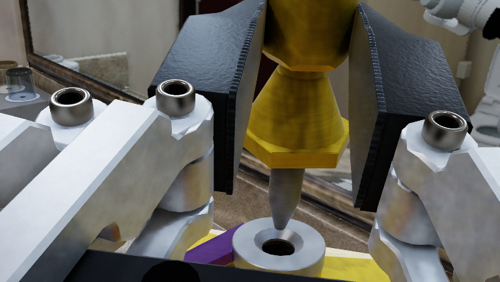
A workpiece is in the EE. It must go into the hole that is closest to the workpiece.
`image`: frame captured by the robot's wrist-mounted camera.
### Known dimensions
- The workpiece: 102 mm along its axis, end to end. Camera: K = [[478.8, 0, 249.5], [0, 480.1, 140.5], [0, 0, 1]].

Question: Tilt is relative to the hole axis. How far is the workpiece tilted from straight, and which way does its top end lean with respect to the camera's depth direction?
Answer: 10 degrees, top end toward the camera

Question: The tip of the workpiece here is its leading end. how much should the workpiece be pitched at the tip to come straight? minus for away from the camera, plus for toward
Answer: +10°

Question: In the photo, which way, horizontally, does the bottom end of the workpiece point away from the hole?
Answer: Left

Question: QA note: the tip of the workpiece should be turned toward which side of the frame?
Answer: Right

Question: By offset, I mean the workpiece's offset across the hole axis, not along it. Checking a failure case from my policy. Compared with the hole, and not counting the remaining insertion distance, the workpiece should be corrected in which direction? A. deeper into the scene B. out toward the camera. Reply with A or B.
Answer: B

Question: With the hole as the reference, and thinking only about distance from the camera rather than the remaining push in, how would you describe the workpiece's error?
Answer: Further from the camera than the target
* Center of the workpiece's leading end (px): (279, 226)
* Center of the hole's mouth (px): (278, 241)
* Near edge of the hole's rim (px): (277, 254)
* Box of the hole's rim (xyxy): [255, 228, 301, 254]
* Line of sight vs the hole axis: 57 degrees
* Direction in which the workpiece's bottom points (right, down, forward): [-0.07, 0.85, 0.52]
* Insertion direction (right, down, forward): [-0.04, 0.93, 0.37]
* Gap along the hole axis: 4 mm
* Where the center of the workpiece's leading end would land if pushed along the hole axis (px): (278, 238)
